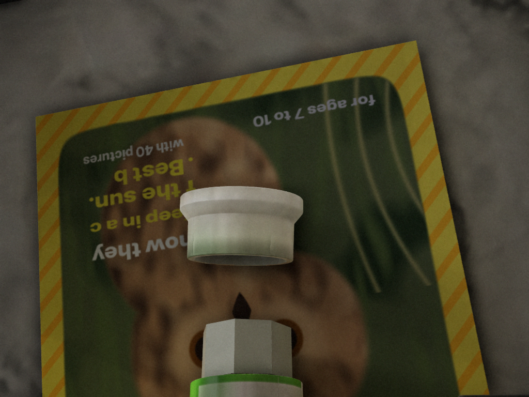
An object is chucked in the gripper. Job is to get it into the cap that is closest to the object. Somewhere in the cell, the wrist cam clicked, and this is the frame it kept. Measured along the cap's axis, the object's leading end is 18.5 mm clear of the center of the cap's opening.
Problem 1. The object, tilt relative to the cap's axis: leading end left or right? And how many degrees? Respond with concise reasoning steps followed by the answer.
Leading end at [246, 330]
10 mm back along its center line: [246, 368]
If it were straight, that would be at [245, 369]
The difference has a component of 0.7 px right
At about 3.84 px/mm, that's 0.7 / 3.84 = 0.2 mm
Its back end leans asin(0.2 / 10) = 1° that way, so its leading end points left
Final answer: 1° left
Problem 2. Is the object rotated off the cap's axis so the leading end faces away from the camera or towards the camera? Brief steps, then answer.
If it were straight, the object would be seen about 90° from end-on
It's seen about 76° from end-on
Its back end leans 90 - 76 = 14° towards the camera, so its leading end points away from the camera
Final answer: away
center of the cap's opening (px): [240, 260]
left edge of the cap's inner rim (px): [193, 259]
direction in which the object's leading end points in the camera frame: [-0.01, -0.90, 0.45]
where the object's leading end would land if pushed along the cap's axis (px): [248, 260]
